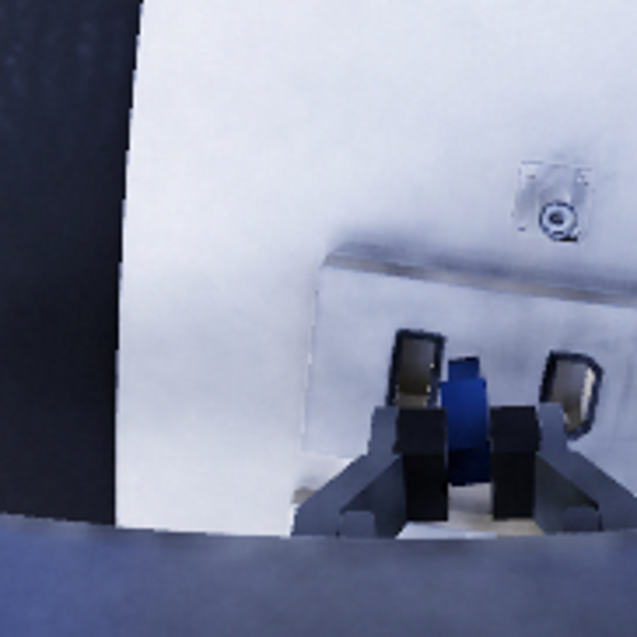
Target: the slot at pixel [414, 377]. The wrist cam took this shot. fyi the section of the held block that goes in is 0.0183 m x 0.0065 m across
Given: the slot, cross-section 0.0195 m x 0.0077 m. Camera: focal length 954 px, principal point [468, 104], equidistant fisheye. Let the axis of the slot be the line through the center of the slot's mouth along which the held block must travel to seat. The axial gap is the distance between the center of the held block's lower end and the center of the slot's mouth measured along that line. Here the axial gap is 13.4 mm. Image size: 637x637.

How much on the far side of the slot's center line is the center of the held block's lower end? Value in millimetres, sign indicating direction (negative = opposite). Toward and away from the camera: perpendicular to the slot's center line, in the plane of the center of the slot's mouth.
-3.7

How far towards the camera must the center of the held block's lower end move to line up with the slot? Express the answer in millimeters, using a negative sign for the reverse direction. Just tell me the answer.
-3.7

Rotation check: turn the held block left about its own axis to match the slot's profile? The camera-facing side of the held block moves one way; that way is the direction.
No

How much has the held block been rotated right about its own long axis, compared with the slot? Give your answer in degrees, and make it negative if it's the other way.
-16

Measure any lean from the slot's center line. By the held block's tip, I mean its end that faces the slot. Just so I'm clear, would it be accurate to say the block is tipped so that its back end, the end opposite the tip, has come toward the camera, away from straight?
No

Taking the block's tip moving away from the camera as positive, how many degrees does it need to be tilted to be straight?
9°

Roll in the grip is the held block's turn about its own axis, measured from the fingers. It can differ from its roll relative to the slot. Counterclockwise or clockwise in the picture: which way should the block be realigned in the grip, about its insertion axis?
clockwise

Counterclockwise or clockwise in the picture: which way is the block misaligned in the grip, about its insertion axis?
counterclockwise
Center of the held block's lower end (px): [469, 391]
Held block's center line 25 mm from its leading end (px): [469, 462]
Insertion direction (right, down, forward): [0.01, -0.14, 0.99]
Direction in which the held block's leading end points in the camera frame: [0.00, -0.30, 0.95]
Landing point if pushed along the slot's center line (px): [469, 367]
